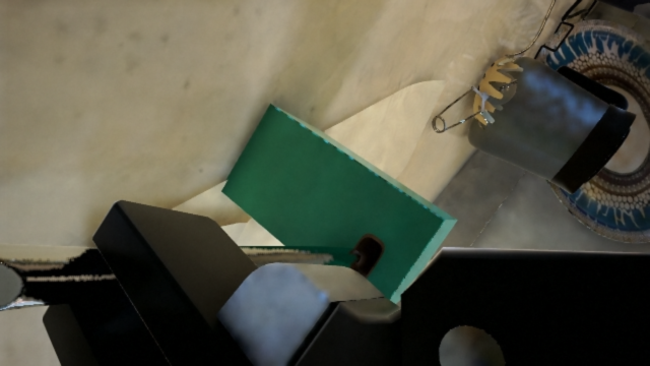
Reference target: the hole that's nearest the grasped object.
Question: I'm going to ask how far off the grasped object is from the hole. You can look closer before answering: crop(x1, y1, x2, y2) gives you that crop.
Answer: crop(290, 200, 400, 310)
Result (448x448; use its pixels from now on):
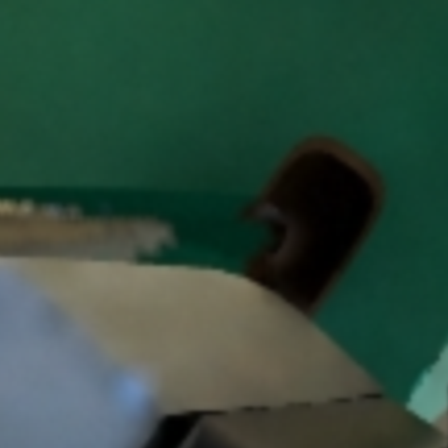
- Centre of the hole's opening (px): [294, 243]
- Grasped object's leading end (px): [243, 265]
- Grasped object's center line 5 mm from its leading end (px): [224, 266]
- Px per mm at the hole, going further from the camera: 9.5
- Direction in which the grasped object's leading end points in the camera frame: [0.43, 0.18, 0.88]
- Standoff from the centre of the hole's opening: 5 mm
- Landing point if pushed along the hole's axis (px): [260, 260]

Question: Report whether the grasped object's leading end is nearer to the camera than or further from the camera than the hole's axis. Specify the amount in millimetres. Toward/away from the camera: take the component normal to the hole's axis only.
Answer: 4 mm further

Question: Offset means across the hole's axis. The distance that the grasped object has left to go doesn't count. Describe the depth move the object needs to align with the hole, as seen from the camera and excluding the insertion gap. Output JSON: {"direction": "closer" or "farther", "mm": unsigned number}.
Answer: {"direction": "closer", "mm": 4}

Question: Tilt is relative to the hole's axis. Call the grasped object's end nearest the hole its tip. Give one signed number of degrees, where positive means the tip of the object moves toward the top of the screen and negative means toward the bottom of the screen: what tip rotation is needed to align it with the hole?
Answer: 5
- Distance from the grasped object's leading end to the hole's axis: 4 mm
